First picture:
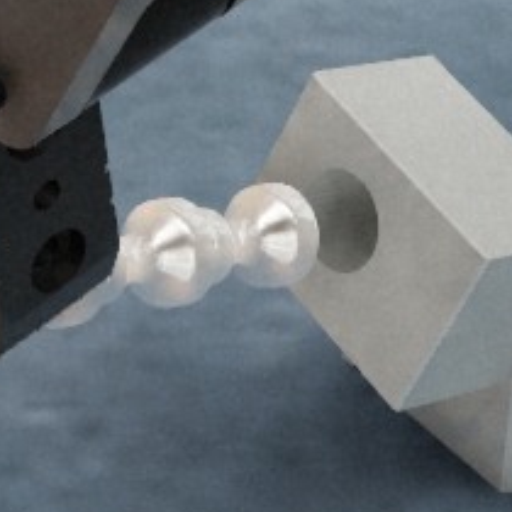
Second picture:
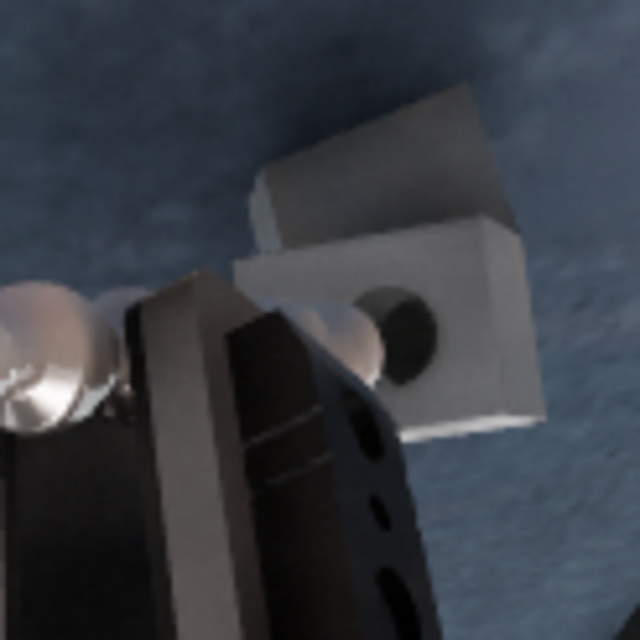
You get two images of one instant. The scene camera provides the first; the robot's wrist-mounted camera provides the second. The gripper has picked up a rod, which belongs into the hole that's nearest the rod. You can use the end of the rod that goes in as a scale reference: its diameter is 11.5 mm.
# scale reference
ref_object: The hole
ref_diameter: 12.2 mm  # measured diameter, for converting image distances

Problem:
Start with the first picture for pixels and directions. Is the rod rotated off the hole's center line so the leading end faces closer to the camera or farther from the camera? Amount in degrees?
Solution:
farther, 4°
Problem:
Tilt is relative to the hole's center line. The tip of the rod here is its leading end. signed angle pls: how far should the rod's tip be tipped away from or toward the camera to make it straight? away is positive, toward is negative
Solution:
-4°
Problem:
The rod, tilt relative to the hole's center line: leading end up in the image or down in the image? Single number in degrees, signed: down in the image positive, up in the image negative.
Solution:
1
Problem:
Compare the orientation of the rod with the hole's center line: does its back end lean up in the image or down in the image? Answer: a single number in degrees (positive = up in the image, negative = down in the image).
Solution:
1
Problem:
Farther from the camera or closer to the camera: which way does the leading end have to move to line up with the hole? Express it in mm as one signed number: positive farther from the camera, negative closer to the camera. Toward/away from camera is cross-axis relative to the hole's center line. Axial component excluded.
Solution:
4
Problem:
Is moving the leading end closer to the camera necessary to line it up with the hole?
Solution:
no
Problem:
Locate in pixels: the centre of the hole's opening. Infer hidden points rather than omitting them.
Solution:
[339, 220]
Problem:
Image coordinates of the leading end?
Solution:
[283, 233]
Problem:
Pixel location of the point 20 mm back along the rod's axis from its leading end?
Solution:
[157, 254]
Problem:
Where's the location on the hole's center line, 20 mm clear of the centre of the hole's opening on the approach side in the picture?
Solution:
[213, 245]
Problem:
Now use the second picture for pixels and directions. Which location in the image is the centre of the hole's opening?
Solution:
[388, 336]
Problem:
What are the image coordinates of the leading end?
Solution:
[337, 353]
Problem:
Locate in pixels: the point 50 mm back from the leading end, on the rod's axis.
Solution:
[133, 355]
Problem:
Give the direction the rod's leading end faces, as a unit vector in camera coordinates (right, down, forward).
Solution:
[0.30, 0.04, 0.95]
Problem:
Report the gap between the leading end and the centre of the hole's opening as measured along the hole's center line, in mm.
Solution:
13 mm
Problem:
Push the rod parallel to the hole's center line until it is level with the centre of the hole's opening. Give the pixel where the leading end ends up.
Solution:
[371, 360]
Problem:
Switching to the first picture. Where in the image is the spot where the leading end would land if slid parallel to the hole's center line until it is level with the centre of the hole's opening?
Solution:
[361, 218]
